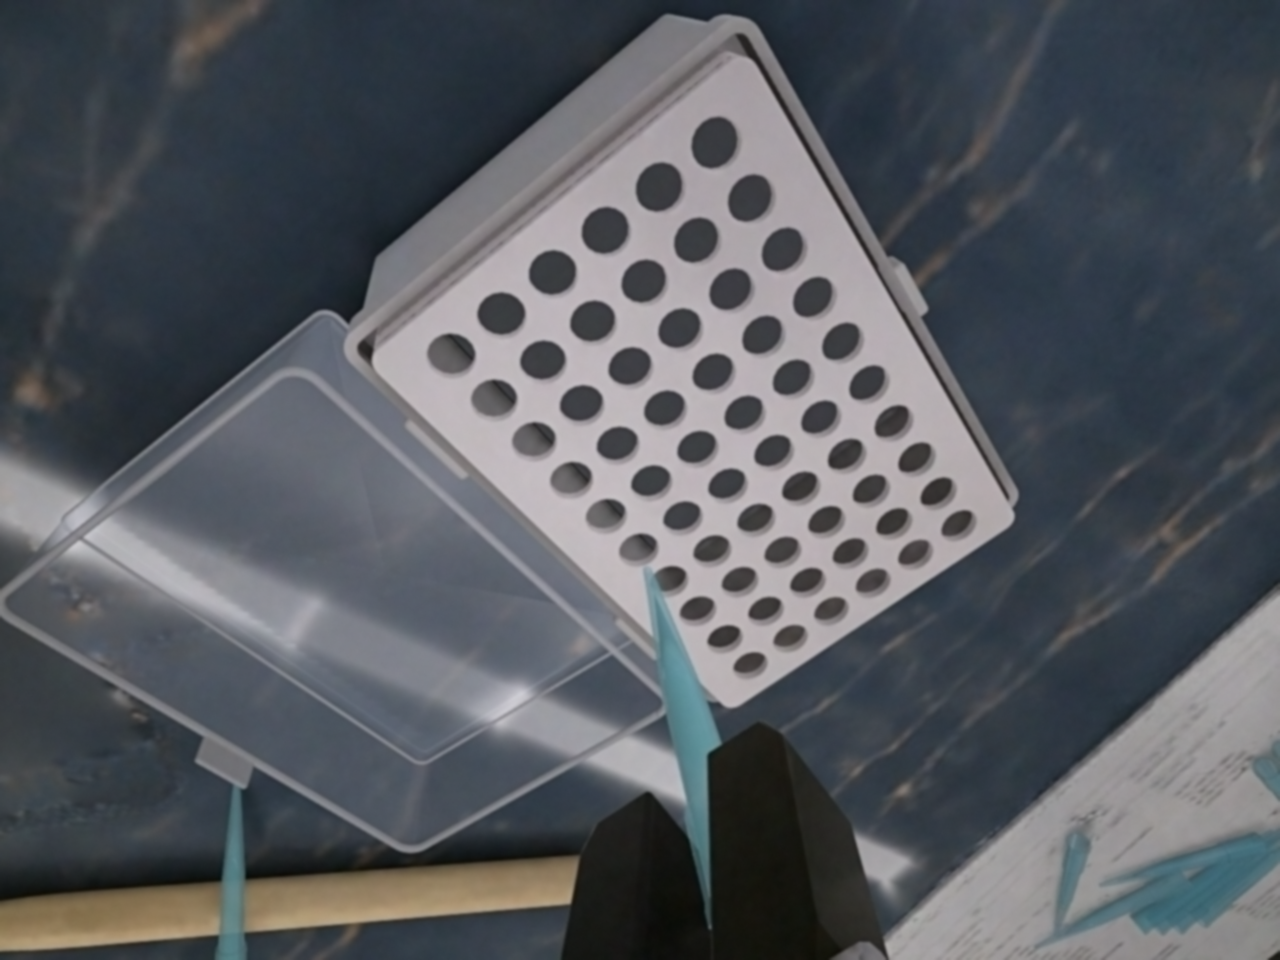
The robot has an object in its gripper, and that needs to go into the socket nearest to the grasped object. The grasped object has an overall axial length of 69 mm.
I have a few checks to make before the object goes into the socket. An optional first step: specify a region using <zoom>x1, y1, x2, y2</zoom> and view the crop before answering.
<zoom>530, 510, 720, 700</zoom>
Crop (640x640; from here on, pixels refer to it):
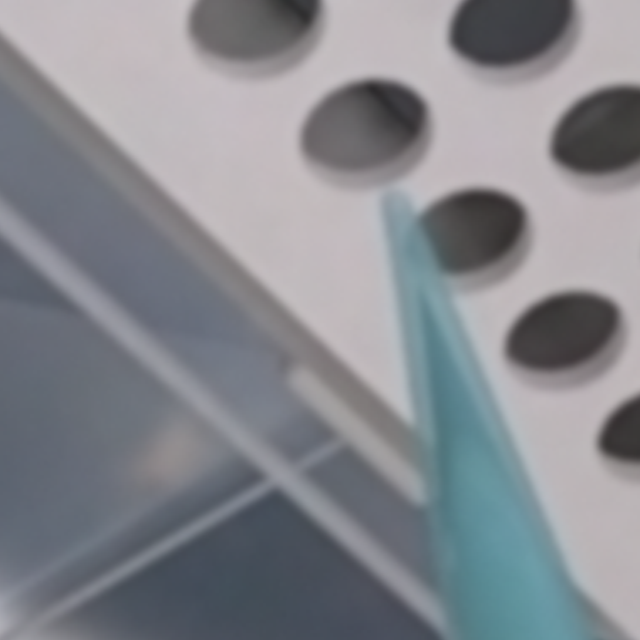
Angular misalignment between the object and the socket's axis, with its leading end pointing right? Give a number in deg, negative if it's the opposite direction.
+1
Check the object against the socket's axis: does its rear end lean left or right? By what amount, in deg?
Left, 1°
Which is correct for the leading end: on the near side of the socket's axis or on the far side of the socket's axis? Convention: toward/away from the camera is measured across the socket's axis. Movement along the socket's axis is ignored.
Near side
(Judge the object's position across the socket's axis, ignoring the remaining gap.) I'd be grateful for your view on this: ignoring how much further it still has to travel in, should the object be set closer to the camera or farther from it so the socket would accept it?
farther
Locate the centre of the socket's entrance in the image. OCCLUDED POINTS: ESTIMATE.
[367, 136]
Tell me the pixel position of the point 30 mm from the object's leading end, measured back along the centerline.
[506, 589]
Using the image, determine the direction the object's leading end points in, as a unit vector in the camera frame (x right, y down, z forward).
[-0.16, -0.51, 0.85]
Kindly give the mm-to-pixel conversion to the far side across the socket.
14.0
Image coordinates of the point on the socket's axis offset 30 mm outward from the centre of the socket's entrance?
[484, 489]
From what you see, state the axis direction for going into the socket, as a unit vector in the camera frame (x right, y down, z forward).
[-0.19, -0.50, 0.84]
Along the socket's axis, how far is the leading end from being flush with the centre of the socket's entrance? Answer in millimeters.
9 mm
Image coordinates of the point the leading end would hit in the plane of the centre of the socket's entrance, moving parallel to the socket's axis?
[364, 110]
